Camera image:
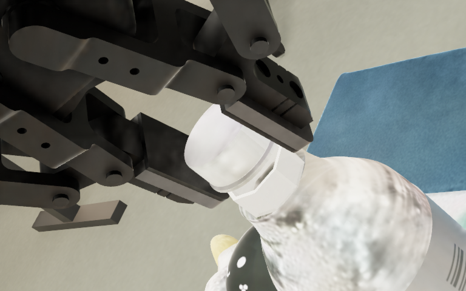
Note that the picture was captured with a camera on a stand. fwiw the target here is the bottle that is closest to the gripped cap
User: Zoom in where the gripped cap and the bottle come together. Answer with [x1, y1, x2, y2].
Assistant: [160, 100, 310, 250]
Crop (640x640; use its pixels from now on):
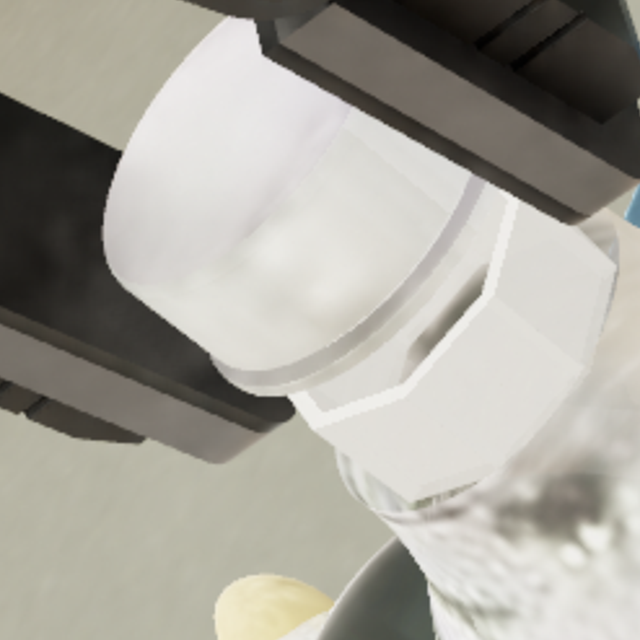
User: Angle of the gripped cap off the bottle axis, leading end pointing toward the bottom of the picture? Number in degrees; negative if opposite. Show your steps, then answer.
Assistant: Leading end at [363, 223]
10 mm back along its center line: [271, 149]
If it were straight, that would be at [270, 151]
The difference has a component of 1.6 px toward the top of the picture
At about 13.33 px/mm, that's 1.6 / 13.33 = 0.1 mm
Its rear end leans asin(0.1 / 10) = 1° that way, so its leading end points toward the bottom of the picture
Answer: 1
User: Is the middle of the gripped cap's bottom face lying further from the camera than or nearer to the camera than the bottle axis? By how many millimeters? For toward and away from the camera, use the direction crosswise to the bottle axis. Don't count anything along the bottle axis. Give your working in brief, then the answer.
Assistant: Leading end at [363, 223], bottle at [395, 284]
Gap along the axis ≈ 3.7 mm
Pushed straight on, it lands at [396, 250]
Its miss has a component of 20.1 px further from the camera
Scale that way ≈ 6.32 px/mm
Offset = 20.1 / 6.32 = 3.2 mm
Answer: 3.2 mm further
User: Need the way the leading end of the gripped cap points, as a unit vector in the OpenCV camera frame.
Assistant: [0.69, 0.56, 0.46]
